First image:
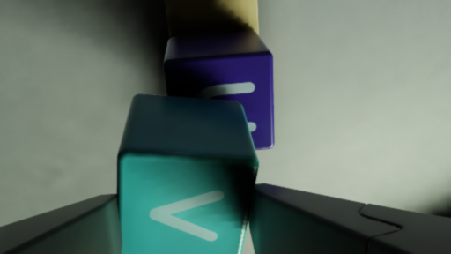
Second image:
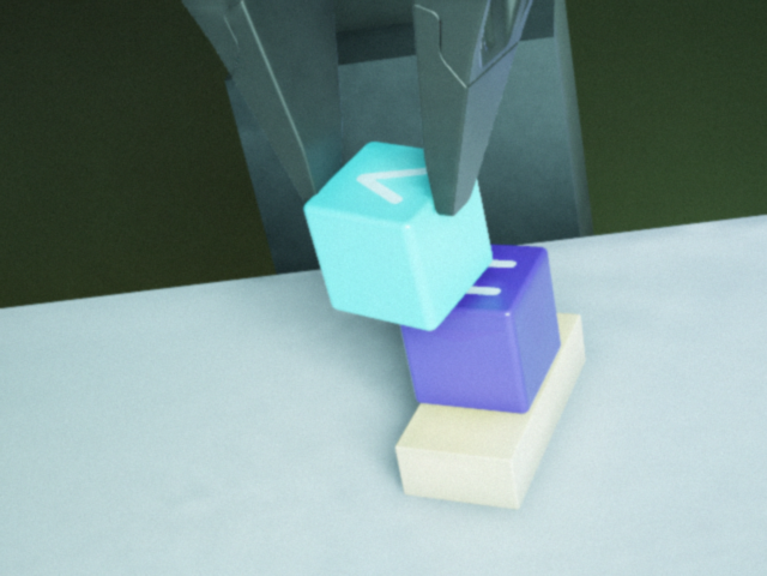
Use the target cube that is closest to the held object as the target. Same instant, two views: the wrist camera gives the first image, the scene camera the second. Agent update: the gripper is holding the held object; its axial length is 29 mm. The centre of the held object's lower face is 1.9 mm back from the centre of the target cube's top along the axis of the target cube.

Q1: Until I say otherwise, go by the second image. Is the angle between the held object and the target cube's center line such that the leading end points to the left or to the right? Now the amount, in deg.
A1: 2° right

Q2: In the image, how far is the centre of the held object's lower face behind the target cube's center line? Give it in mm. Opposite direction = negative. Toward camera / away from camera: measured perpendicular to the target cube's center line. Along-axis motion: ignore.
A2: -2.8

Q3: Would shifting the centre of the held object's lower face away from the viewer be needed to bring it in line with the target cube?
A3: Yes

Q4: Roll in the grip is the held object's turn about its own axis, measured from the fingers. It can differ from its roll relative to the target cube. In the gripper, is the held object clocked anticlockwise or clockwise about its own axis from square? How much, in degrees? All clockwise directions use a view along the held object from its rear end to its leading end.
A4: 8° clockwise

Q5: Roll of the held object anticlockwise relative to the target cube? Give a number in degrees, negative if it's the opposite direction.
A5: -11

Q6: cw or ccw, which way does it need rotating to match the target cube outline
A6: ccw

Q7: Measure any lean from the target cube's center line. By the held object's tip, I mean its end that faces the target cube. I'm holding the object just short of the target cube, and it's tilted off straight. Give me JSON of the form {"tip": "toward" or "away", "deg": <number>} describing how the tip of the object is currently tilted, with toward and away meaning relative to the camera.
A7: {"tip": "away", "deg": 4}
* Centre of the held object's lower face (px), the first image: (184, 143)
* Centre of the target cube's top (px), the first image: (221, 108)
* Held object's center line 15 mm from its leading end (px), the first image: (184, 174)
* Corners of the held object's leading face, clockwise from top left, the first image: (132, 90), (243, 99), (229, 188), (129, 183)
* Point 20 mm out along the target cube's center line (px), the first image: (227, 139)
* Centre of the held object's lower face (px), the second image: (413, 285)
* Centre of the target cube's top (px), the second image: (471, 274)
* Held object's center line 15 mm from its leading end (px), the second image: (400, 233)
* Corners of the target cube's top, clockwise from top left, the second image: (436, 239), (549, 244), (511, 313), (391, 304)
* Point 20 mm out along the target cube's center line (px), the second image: (458, 200)
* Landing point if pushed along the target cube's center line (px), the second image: (414, 291)
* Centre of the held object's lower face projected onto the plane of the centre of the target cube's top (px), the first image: (184, 140)

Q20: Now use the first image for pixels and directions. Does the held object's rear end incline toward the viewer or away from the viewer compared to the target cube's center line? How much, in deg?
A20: 4° away

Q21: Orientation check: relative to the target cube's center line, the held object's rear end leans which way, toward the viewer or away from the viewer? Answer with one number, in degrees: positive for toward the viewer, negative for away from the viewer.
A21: -4
